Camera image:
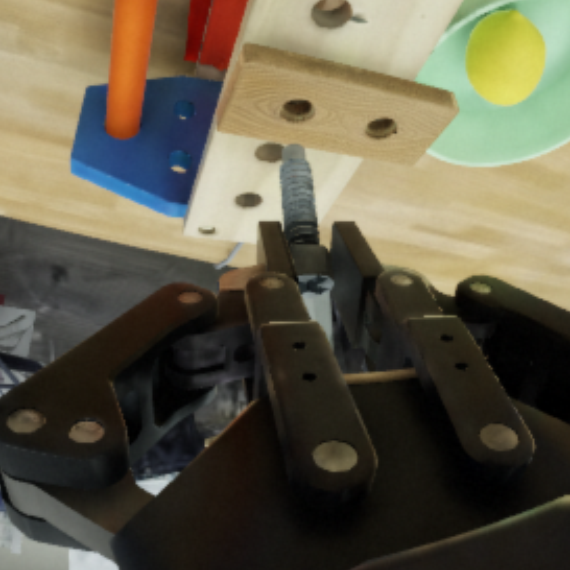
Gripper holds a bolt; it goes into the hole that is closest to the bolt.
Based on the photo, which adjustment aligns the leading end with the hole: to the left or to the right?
Right
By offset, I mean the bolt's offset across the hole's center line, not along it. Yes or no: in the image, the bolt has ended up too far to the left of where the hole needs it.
Yes
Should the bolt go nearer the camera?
No
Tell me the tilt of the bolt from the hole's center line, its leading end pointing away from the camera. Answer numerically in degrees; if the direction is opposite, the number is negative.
1
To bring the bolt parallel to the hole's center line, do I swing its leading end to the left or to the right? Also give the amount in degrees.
1° right
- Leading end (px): [293, 150]
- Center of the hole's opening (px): [297, 111]
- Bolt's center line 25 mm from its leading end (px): [299, 210]
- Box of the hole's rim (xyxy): [279, 100, 314, 123]
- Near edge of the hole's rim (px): [296, 100]
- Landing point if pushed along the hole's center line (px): [289, 108]
